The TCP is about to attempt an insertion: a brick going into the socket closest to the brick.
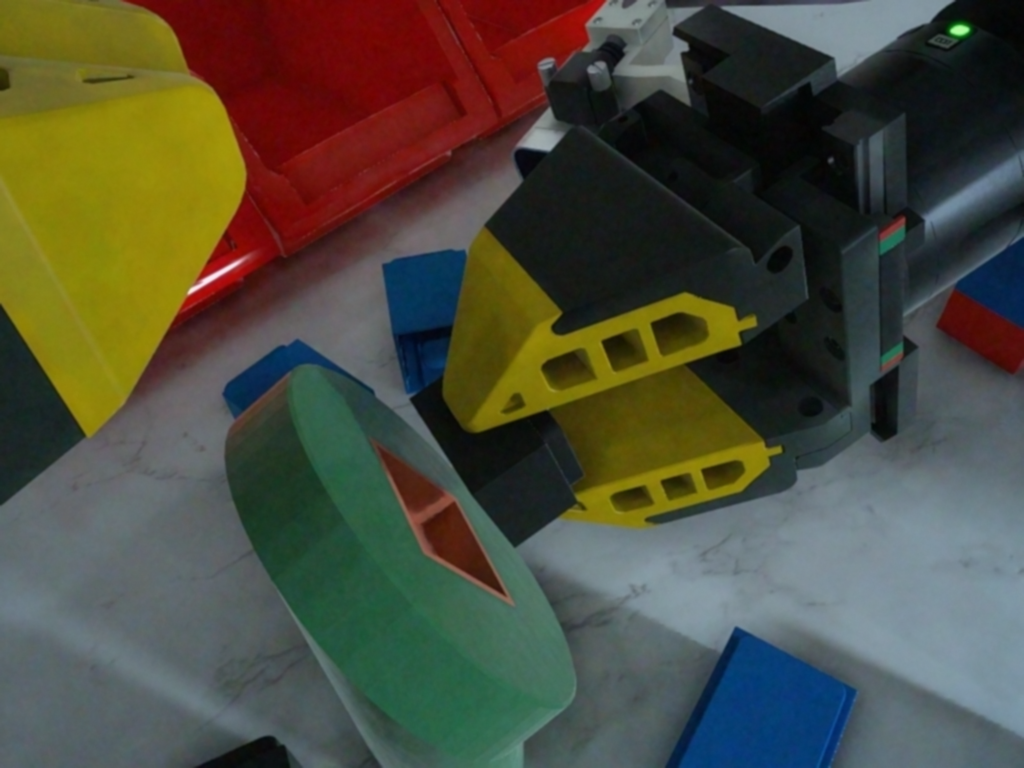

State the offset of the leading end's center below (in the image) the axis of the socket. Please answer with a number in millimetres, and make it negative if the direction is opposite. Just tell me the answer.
-5.3
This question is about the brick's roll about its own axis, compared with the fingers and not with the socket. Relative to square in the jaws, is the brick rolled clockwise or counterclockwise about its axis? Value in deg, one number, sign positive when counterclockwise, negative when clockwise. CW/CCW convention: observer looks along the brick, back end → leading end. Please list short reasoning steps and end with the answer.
Across its leading end, its midline runs from [433, 430] to [494, 524]
Square in the fingers, that would run from [435, 433] to [492, 521]
So it's rolled about 7° counterclockwise
=> 7
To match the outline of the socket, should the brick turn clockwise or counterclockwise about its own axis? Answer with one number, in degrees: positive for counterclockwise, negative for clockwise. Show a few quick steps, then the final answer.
Across its leading end, its midline runs from [433, 430] to [494, 524]
Matched to the socket, that would run from [436, 434] to [491, 520]
So it's rolled about 8° counterclockwise
=> -8
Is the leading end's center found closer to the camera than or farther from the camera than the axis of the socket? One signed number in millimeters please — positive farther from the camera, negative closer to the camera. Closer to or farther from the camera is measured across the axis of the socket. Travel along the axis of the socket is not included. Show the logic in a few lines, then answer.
Leading end at [462, 475], socket at [442, 521]
Gap along the axis ≈ 10.8 mm
Pushed straight in, it lands at [428, 504]
Its miss has a component of 0.4 px farther from the camera
Scale that way ≈ 1.1 px/mm
Offset = 0.4 / 1.1 = 0.4 mm
=> 0.4
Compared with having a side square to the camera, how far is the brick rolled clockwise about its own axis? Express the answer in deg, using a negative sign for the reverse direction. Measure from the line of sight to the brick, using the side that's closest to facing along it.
33
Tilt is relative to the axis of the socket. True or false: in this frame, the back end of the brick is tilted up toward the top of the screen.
False
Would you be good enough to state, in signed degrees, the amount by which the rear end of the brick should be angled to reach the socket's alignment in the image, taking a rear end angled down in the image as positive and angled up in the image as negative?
-5°
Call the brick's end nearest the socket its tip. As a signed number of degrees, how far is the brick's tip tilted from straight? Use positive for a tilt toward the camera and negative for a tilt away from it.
+9°
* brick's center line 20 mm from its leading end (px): [531, 426]
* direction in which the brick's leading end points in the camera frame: [-0.82, 0.57, -0.07]
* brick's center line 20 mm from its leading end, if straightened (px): [527, 420]
